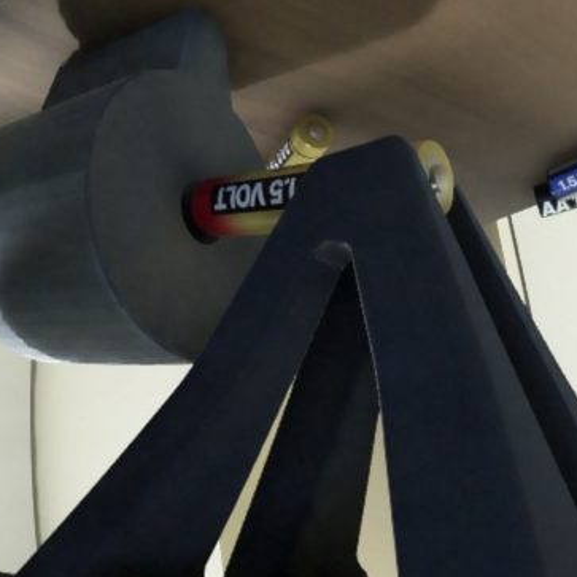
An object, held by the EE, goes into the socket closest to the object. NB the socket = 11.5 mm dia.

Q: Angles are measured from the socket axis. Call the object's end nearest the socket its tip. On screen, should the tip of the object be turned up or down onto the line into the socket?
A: down
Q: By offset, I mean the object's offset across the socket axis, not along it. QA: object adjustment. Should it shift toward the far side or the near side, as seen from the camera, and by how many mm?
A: Near side, 1.9 mm
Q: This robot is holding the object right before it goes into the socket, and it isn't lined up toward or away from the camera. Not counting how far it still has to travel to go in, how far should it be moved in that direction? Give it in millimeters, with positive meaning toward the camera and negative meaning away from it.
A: +1.9 mm
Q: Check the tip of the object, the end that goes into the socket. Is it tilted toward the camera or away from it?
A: Away from it
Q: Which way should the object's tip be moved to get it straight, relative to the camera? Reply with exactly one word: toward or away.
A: toward
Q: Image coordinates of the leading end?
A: (213, 207)
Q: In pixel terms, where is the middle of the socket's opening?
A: (202, 212)
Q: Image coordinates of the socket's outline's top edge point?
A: (194, 179)
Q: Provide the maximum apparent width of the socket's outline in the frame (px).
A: 67 px
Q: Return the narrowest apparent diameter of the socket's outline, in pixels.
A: 40 px
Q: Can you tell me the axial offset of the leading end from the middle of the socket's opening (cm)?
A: 0.10 cm
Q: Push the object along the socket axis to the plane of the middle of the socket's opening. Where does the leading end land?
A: (208, 208)
